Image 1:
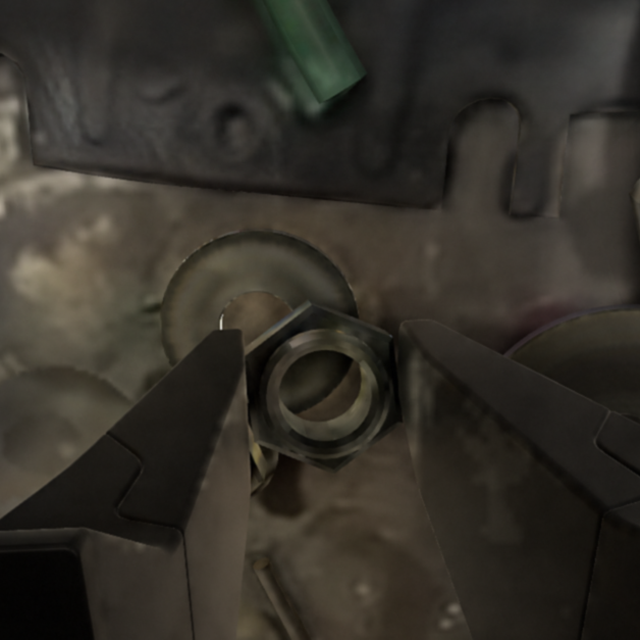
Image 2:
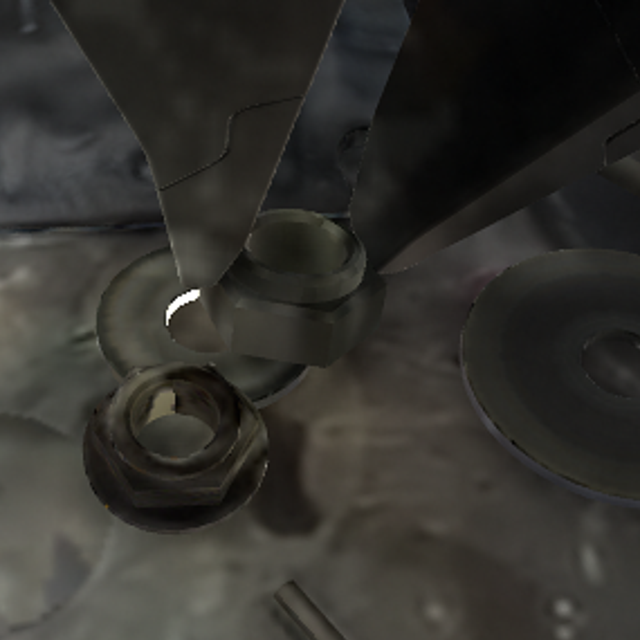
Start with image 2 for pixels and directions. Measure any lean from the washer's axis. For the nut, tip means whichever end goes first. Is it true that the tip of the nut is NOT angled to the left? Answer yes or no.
no
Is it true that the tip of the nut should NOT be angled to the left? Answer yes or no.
yes
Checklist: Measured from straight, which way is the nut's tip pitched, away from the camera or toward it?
The tip is pitched 12° toward the camera.
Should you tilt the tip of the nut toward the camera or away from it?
away
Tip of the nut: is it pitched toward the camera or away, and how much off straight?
Toward, 12°
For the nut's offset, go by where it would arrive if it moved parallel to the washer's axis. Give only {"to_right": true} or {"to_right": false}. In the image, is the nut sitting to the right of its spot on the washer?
{"to_right": true}
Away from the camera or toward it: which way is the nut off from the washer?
toward
